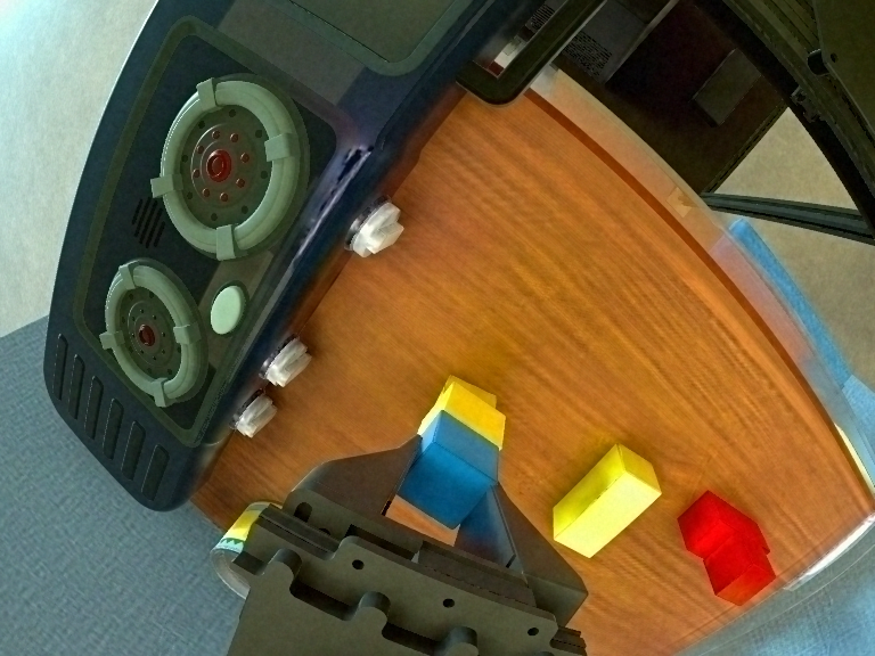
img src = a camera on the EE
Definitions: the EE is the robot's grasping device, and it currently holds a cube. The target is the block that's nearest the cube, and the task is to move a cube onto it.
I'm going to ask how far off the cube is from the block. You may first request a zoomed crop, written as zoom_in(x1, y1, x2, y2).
zoom_in(400, 350, 570, 520)
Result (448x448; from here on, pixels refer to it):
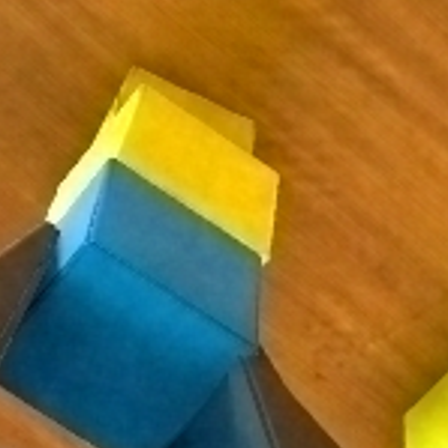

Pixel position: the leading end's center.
[136, 266]

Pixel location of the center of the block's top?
[142, 266]

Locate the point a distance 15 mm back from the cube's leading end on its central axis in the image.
[125, 313]

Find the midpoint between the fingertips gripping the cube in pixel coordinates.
[132, 303]

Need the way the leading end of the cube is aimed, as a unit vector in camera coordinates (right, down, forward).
[0.14, -0.22, 0.97]

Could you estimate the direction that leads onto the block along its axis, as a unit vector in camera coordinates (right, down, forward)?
[0.20, -0.31, 0.93]

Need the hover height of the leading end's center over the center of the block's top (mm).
2.9 mm

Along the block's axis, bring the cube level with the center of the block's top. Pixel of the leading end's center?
[139, 256]

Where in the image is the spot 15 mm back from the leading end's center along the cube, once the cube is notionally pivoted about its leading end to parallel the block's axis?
[119, 320]

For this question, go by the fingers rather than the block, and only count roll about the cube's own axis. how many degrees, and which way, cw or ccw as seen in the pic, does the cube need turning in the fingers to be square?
9.8° ccw

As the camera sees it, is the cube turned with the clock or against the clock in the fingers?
with

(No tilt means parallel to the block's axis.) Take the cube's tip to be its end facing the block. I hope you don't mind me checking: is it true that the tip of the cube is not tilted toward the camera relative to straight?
Yes

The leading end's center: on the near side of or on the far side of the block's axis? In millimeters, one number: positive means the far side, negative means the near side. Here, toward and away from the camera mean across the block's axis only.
-1.7

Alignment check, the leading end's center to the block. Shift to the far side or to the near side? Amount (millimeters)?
far side, 1.7 mm

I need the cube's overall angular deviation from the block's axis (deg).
6.4°
